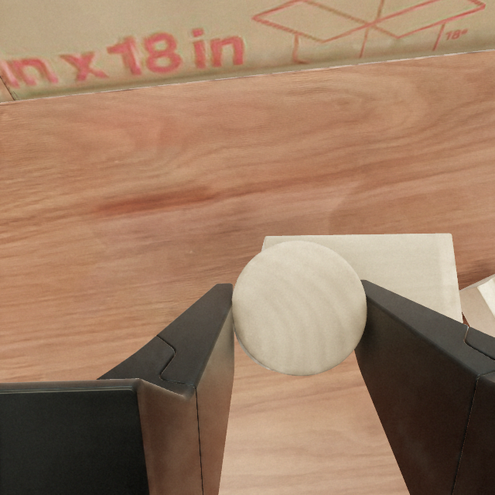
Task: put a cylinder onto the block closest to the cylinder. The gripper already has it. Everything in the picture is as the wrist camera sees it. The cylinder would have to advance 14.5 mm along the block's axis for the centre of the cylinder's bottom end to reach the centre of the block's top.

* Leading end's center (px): (285, 318)
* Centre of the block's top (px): (362, 279)
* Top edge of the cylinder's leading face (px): (284, 267)
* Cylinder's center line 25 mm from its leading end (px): (297, 310)
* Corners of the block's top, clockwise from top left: (264, 234), (453, 232), (464, 325), (267, 329)
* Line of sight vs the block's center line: 18°
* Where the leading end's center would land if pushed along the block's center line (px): (280, 321)
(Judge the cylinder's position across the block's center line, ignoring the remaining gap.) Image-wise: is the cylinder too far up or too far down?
Too far down
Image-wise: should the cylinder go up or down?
Up
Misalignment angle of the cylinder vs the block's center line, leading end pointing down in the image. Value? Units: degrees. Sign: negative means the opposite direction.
0
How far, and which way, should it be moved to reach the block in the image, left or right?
26.2 mm right
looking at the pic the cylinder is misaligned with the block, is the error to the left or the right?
to the left
